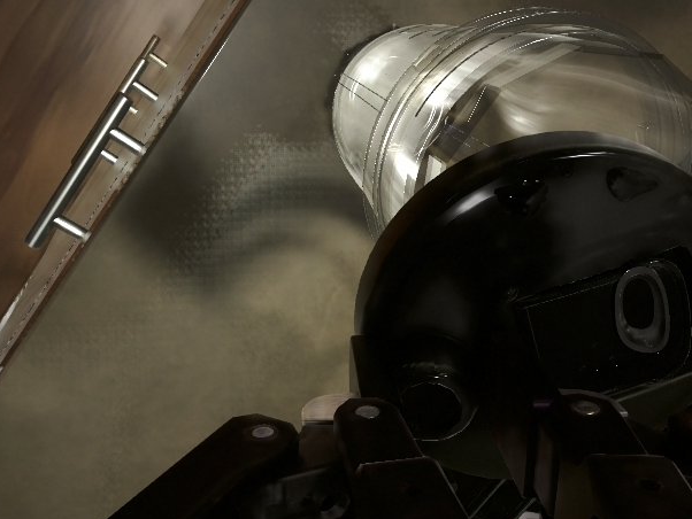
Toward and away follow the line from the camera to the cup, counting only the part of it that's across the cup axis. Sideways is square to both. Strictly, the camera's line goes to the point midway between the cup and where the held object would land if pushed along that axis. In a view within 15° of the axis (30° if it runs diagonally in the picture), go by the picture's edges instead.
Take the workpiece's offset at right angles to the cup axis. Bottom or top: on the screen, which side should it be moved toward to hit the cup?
top
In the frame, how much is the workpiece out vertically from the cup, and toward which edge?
27.8 mm, toward the bottom edge
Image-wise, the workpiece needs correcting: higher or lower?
Higher
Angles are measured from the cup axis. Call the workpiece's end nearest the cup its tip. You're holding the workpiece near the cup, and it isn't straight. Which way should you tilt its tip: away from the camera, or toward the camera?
toward
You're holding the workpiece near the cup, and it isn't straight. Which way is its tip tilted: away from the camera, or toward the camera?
away
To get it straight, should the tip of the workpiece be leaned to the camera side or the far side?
Lean it 2° to the camera side.
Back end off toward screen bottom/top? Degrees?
Toward screen bottom, 7°
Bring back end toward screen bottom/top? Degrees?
Toward screen top, 7°
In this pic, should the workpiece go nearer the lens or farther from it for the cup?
Farther
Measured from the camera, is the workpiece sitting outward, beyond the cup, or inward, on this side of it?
Inward
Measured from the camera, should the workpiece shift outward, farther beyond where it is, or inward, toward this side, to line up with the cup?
Outward
